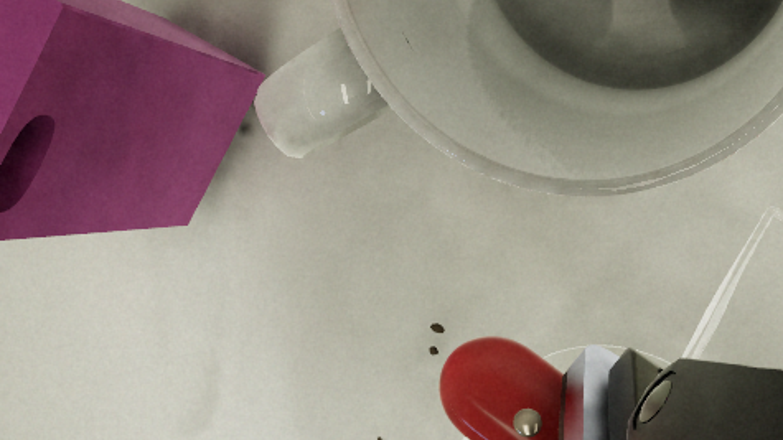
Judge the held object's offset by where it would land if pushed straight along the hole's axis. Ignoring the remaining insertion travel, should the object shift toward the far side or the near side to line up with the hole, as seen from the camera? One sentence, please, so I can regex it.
It should shift toward the far side.

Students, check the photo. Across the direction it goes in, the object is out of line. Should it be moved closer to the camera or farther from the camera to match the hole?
Farther

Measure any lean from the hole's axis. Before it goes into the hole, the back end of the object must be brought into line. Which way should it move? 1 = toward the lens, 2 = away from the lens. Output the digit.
2

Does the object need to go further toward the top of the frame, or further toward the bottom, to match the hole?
Further toward the bottom

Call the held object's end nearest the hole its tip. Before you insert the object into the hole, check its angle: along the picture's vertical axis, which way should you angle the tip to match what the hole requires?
Down
